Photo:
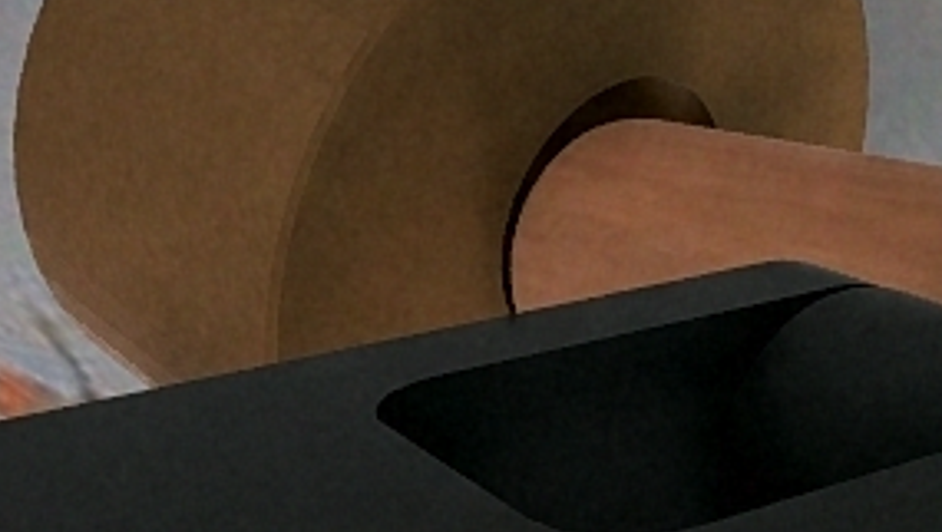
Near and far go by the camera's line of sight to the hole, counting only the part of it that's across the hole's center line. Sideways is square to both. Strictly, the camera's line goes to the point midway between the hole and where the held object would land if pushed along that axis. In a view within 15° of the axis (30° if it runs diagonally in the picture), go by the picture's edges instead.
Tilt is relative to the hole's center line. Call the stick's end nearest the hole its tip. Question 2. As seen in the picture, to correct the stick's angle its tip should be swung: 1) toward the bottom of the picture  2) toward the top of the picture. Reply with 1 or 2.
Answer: 2

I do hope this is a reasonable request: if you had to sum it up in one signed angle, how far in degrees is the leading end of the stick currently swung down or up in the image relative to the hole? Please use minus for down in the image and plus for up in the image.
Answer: -8°

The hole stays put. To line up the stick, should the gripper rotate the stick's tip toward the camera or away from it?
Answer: Rotate the tip 15° toward the camera.

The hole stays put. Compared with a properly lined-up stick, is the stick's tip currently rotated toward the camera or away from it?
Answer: The tip is rotated 15° away from the camera.

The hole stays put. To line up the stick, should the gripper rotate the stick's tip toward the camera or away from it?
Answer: Rotate the tip 15° toward the camera.

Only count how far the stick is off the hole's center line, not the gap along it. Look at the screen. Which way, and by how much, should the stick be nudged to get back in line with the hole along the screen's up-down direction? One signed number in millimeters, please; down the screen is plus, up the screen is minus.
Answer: -2.9 mm

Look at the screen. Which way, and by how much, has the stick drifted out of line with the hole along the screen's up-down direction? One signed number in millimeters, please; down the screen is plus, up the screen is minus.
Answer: +2.9 mm

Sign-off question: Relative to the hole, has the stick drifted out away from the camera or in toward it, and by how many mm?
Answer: In toward the camera, 1.6 mm

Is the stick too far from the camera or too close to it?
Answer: Too close to the camera, by 1.6 mm.
